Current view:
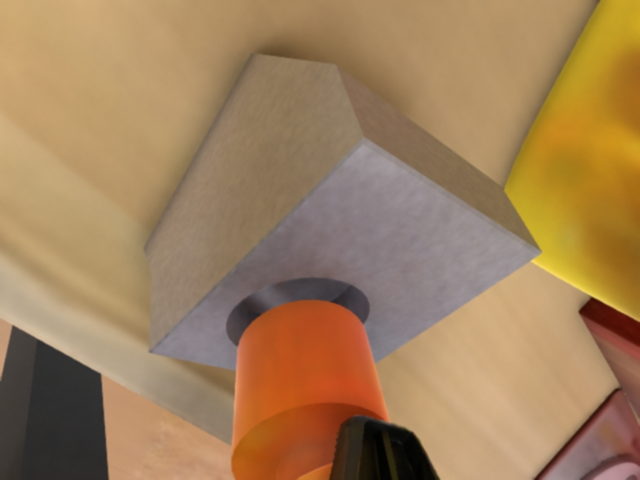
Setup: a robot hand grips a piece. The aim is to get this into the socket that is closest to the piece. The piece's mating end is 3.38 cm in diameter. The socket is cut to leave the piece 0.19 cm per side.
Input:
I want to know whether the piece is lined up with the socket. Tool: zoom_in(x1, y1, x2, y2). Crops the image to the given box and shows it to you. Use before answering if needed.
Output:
zoom_in(100, 120, 460, 480)
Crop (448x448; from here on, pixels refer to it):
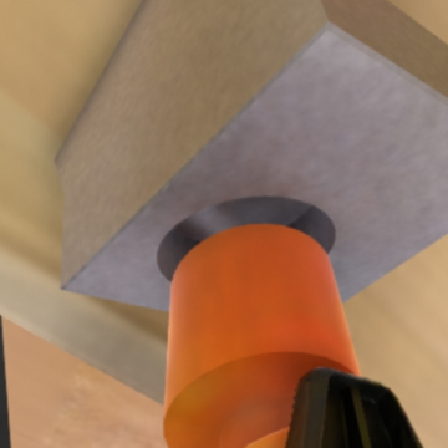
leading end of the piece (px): (252, 286)
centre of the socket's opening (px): (248, 250)
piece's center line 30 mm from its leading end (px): (275, 420)
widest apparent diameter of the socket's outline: 181 px
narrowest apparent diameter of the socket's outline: 95 px
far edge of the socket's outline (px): (255, 293)
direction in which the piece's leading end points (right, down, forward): [-0.15, -0.54, 0.83]
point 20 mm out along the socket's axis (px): (264, 341)
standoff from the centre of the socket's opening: 7.2 mm
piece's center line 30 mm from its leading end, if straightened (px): (280, 440)
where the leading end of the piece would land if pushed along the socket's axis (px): (247, 256)
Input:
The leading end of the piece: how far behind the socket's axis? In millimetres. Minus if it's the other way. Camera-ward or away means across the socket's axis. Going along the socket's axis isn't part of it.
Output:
+2.1
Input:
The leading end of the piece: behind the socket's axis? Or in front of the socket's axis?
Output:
behind
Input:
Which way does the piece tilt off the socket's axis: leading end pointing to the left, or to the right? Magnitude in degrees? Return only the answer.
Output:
0 deg
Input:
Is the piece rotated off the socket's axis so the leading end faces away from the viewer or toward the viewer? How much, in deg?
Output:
away, 16 deg
